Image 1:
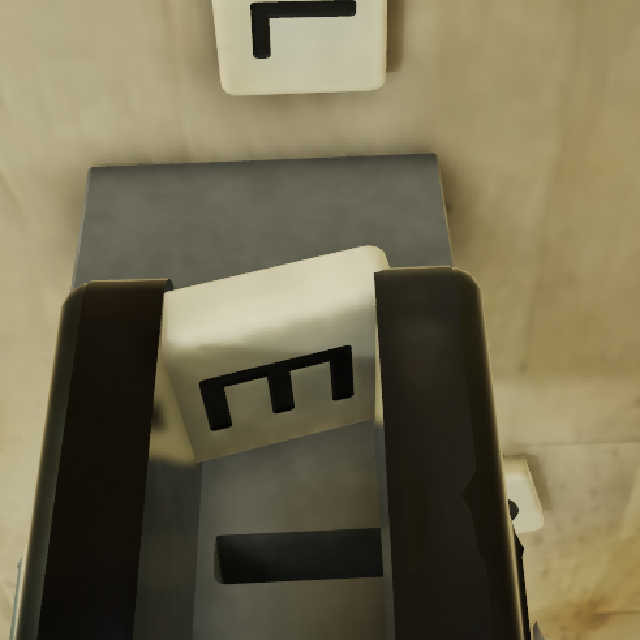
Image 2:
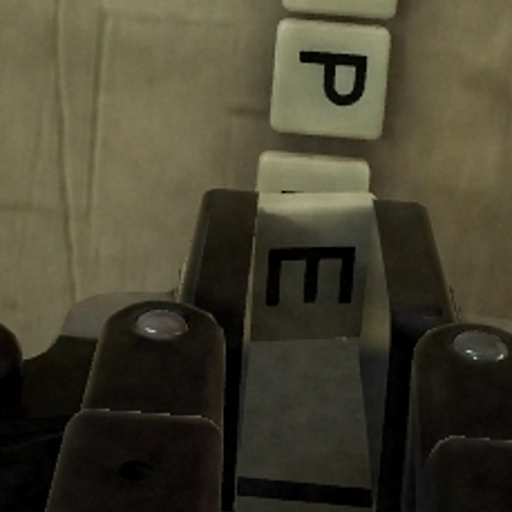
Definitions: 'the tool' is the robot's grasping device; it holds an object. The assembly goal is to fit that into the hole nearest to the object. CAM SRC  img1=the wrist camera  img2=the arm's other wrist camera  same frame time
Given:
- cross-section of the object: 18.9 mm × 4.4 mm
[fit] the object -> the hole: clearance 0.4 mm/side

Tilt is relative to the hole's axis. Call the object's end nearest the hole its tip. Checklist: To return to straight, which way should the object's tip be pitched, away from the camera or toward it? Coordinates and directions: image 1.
The tip should be pitched 9° toward the camera.

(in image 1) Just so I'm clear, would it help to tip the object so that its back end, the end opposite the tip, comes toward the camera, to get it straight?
No

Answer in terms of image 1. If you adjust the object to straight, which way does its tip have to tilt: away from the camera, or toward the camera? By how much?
Toward the camera, 9 degrees

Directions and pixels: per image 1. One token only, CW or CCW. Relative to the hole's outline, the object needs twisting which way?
CW

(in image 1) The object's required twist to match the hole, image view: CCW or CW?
CW

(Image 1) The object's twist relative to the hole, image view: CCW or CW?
CCW

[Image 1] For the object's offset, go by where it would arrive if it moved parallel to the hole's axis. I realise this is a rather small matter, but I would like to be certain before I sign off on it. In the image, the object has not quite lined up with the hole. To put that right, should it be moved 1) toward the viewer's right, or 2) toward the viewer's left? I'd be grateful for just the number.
1

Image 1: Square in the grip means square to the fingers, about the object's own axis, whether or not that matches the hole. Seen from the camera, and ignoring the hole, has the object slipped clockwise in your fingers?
No

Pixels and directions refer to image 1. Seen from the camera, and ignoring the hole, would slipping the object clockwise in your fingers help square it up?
Yes

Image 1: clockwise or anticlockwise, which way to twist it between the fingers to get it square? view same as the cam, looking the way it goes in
clockwise
